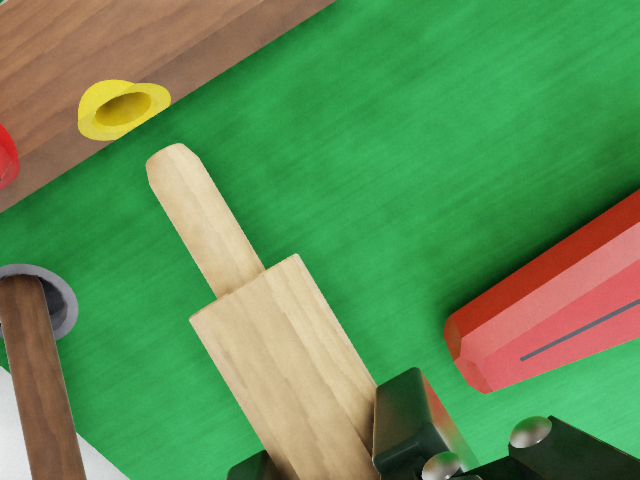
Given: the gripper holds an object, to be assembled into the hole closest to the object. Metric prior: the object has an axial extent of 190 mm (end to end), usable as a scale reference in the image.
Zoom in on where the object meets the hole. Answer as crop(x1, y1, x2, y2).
crop(0, 60, 390, 450)
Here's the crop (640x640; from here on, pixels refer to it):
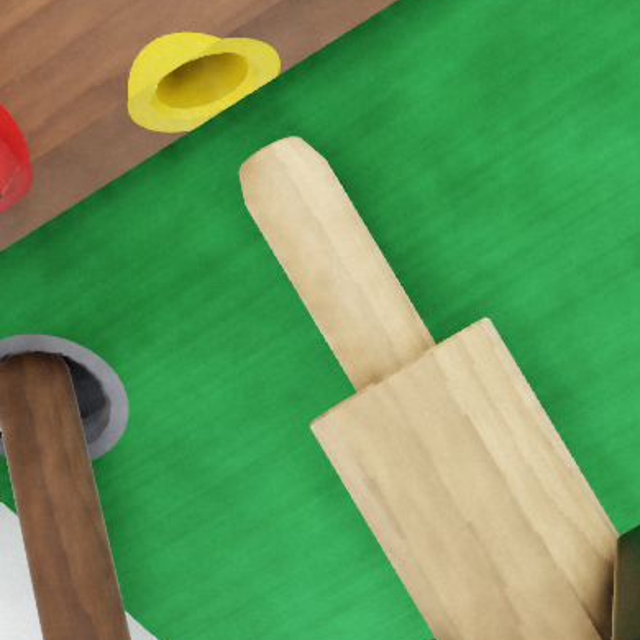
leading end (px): (268, 153)
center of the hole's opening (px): (205, 86)
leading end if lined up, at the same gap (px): (241, 167)
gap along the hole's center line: 9 mm
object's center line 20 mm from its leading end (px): (385, 349)

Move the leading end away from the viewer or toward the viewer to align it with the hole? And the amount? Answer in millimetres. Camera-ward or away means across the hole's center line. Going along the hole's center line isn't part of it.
0 mm

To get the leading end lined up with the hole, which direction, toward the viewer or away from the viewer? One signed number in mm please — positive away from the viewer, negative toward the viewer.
0

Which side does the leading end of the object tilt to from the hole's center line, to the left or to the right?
left

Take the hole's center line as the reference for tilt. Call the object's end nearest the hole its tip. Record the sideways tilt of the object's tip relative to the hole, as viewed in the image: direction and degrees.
Left, 6°

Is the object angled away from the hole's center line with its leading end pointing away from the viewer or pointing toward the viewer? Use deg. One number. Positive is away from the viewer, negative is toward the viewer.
-12

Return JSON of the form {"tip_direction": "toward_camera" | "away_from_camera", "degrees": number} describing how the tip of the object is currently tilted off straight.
{"tip_direction": "toward_camera", "degrees": 12}
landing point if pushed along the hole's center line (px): (231, 72)
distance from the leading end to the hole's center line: 3 mm
